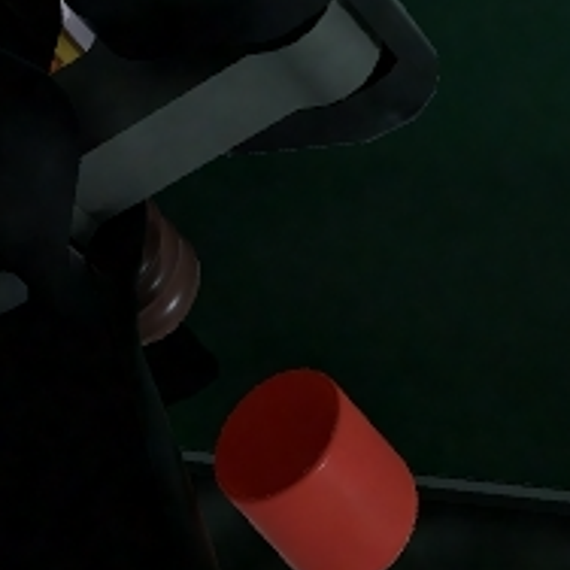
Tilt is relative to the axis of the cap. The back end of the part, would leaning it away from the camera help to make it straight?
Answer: Yes
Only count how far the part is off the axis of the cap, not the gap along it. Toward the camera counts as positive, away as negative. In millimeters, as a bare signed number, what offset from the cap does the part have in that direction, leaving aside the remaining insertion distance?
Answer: -8.8
